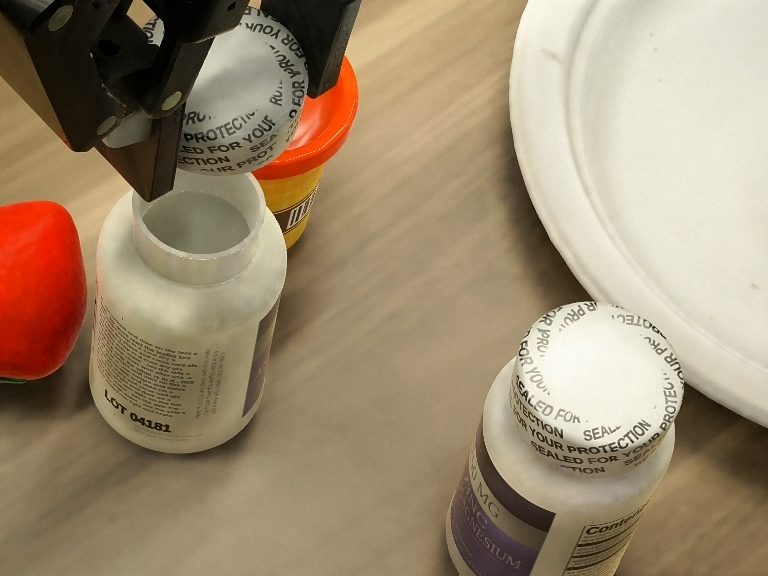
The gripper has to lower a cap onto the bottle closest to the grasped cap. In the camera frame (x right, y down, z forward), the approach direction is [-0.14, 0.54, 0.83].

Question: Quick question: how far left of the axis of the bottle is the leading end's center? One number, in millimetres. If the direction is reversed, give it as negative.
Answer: -0.6
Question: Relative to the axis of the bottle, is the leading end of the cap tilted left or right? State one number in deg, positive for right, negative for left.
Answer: 0
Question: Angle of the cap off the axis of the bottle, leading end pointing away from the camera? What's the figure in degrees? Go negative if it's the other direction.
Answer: 2
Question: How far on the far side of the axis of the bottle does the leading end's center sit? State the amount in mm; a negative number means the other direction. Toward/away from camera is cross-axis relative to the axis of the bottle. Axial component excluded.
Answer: 4.0
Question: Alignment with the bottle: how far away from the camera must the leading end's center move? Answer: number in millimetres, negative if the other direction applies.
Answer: -4.0
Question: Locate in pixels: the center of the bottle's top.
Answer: x=199, y=203
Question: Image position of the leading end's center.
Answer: x=214, y=110
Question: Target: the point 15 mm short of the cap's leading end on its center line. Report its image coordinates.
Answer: x=219, y=70
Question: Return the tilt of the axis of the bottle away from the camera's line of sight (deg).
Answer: 35°
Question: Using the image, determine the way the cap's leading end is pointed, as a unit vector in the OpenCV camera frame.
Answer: [-0.14, 0.52, 0.84]
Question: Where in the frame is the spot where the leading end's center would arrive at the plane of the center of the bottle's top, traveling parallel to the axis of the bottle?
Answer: x=203, y=190
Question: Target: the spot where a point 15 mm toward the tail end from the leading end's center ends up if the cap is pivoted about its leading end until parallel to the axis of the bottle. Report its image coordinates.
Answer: x=220, y=68
